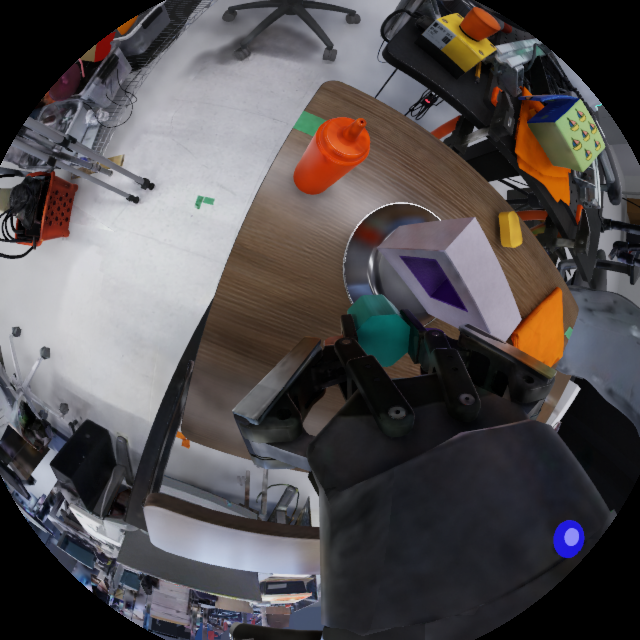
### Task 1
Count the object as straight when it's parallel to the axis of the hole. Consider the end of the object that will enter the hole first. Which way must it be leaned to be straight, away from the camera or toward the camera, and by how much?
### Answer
Away from the camera, 12°
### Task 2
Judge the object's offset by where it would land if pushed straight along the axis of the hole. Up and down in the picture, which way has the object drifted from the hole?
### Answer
Up
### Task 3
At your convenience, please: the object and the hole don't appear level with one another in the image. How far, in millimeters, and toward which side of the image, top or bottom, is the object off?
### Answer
Toward the top, 4.4 mm
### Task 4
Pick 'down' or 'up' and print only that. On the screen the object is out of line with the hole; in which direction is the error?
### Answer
up
